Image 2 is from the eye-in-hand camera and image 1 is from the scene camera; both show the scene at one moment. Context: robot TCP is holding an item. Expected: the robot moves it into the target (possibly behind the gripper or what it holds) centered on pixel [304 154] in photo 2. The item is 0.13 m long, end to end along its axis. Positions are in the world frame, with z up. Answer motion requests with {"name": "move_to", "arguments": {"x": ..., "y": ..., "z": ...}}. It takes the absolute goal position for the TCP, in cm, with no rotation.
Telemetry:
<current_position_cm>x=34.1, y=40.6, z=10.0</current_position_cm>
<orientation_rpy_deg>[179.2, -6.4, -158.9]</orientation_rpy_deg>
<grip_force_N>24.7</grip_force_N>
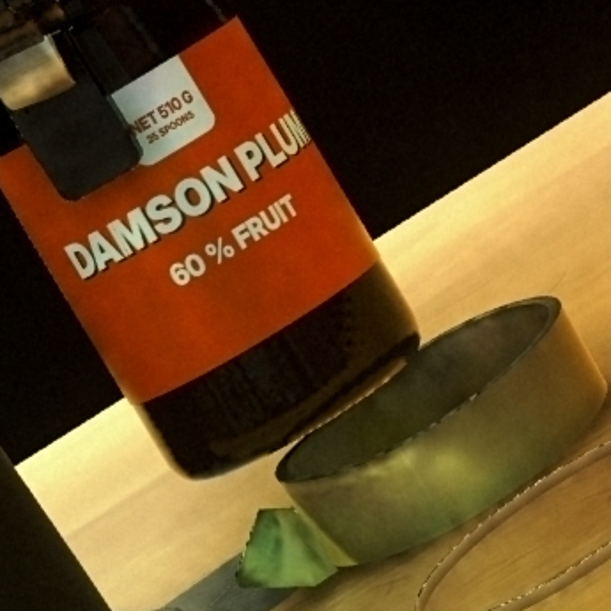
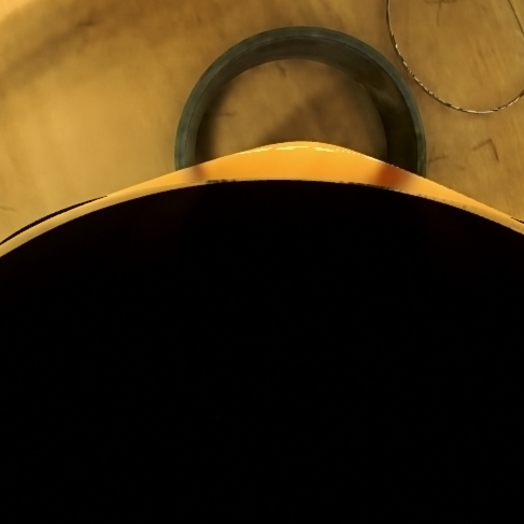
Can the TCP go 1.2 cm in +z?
{"name": "move_to", "arguments": {"x": 34.1, "y": 40.6, "z": 11.2}}
